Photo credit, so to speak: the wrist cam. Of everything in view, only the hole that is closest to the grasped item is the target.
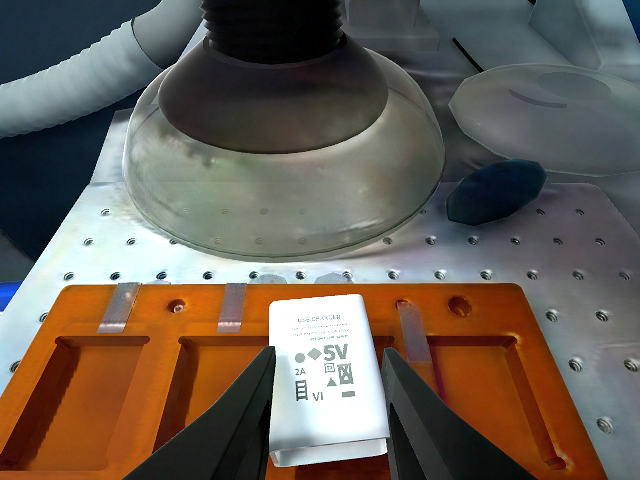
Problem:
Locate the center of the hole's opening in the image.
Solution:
(350, 394)
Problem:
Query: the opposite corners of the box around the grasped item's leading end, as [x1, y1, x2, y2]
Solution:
[274, 323, 383, 467]
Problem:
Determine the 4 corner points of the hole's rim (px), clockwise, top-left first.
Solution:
(301, 335), (394, 335), (414, 470), (295, 470)
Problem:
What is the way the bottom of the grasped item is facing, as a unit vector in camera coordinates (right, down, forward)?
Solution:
[-0.01, 0.66, 0.75]
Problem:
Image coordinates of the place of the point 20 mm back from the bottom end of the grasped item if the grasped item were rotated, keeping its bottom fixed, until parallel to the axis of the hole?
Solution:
(323, 363)
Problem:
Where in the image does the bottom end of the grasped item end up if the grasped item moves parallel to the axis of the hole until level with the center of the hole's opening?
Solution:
(322, 393)
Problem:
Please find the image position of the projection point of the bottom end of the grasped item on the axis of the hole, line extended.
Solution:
(352, 387)
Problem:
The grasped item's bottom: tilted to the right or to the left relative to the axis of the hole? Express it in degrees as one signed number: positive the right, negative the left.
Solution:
0
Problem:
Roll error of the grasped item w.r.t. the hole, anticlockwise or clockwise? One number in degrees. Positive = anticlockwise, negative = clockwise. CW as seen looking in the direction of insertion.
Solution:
6
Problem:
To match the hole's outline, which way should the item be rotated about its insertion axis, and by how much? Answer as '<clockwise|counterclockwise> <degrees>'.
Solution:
clockwise 6
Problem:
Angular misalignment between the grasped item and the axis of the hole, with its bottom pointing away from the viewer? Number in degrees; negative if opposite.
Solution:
-1
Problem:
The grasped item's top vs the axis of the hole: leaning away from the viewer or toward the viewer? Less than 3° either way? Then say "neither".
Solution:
neither
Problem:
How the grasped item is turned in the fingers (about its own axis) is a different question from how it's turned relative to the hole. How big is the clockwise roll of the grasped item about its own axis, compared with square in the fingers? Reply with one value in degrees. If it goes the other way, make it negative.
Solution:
-7
